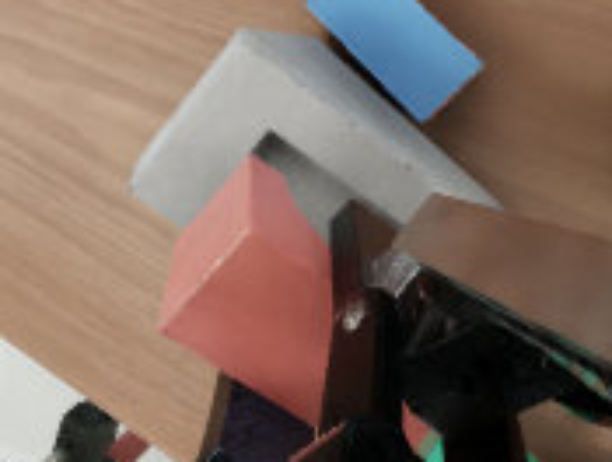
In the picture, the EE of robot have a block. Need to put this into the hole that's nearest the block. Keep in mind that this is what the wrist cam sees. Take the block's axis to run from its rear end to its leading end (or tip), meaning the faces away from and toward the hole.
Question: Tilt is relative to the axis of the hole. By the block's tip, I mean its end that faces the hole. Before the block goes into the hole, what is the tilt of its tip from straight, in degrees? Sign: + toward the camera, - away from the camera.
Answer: +4.1°

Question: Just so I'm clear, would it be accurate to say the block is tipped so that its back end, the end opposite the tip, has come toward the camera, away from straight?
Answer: No

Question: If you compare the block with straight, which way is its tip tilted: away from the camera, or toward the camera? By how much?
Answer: Toward the camera, 4.1 degrees

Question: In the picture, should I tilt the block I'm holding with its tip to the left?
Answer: Yes

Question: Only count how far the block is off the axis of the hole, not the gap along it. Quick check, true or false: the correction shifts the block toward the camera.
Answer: False

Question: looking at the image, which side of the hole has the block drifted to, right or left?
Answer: left

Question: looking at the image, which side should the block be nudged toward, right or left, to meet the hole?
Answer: right

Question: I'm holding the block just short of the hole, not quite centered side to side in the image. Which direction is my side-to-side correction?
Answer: Rightward.
